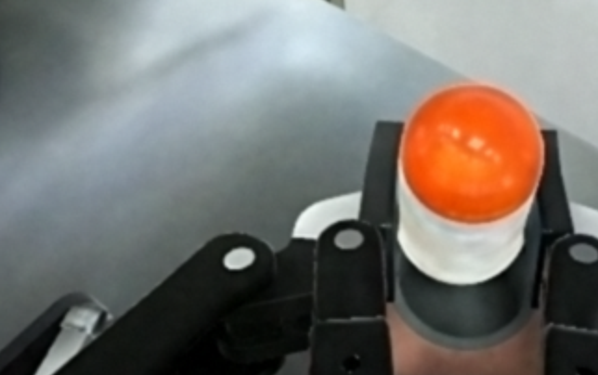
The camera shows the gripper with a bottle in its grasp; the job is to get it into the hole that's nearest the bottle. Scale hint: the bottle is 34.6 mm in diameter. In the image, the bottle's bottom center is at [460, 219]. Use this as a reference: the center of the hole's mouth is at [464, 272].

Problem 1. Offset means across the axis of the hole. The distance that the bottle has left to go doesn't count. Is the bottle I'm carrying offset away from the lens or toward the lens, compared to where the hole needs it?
It's offset away from the lens.
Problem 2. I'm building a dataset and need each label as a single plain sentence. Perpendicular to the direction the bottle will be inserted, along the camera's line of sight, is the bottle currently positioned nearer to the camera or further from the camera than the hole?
It is positioned further from the camera.
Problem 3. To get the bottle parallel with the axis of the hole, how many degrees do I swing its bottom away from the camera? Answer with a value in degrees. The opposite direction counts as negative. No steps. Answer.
-13
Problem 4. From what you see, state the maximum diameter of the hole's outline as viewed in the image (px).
133
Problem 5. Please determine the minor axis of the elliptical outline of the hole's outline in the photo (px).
122
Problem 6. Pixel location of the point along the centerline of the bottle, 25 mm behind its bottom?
[466, 188]
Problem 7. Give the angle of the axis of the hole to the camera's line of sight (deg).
26
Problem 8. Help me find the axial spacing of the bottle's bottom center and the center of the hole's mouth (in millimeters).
9.8
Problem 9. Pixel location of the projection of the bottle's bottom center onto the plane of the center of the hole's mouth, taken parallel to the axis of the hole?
[458, 237]
